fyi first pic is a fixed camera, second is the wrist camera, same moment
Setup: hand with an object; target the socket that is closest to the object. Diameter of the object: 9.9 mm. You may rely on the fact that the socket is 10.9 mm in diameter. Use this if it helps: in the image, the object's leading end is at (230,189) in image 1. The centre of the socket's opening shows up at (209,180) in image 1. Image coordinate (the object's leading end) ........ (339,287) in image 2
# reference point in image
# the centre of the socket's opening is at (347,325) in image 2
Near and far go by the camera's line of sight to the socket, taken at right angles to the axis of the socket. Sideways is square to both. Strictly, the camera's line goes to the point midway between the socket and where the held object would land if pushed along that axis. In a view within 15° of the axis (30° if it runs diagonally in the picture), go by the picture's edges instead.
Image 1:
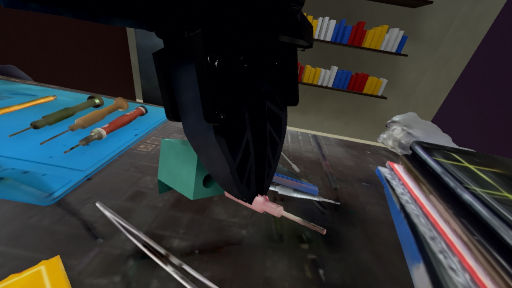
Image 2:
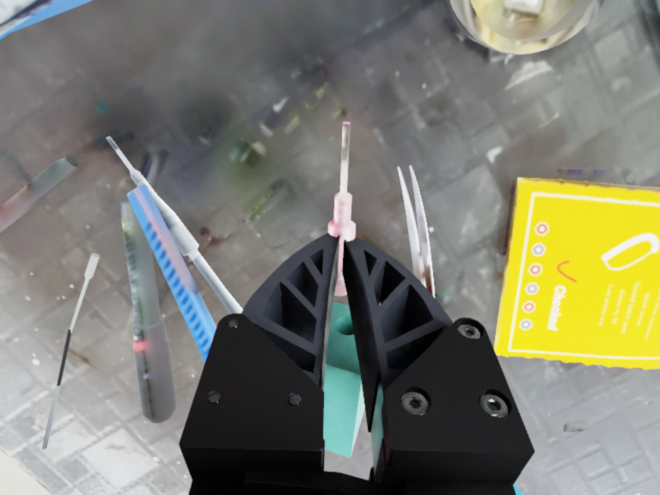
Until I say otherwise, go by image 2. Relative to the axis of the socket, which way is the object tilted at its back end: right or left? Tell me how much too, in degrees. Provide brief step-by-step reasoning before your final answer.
Leading end at (339,287)
50 mm back along its center line: (344,169)
If it were straight, that would be at (348,170)
The difference has a component of 3.9 px left
At about 3.05 px/mm, that's 3.9 / 3.05 = 1.3 mm
Its back end leans asin(1.3 / 50) = 1° that way, so its leading end points right
Answer: Left, 1 deg
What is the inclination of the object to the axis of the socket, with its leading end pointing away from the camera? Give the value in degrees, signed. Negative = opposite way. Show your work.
Leading end at (339,287)
50 mm back along its center line: (344,169)
If it were straight, that would be at (348,170)
The difference has a component of 0.7 px away from the camera
At about 1.22 px/mm, that's 0.7 / 1.22 = 0.6 mm
Its back end leans asin(0.6 / 50) = 1° that way, so its leading end points toward the camera
Answer: -1
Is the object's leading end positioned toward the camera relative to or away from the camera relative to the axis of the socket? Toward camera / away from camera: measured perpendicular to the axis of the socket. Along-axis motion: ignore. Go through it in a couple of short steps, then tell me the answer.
Image 2: leading end at (339,287), socket at (347,325)
Image 1: leading end at (230,189), socket at (209,180)
Let g be the gap along the axis, d the offset away from image 2's camera, and s the offset to the right in image 2
s ≈ -4.6 mm
In image 2 it looks 14.3 mm out along the axis: 0.71 g + 0.71 d + 0.01 s = 14.3
In image 1 it looks -0.5 mm across the axis (down is positive): 0.78 d + 0.62 s = -0.5
Solving: g = 17.2 mm, d = 3.0 mm
Answer: Away
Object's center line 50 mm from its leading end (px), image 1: (295,218)
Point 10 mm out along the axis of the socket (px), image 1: (217,184)
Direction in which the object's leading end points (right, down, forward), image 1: [-0.76, -0.15, 0.63]
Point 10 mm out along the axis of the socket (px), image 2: (349,307)
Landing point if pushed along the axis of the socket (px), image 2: (336,319)
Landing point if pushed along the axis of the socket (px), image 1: (214,182)
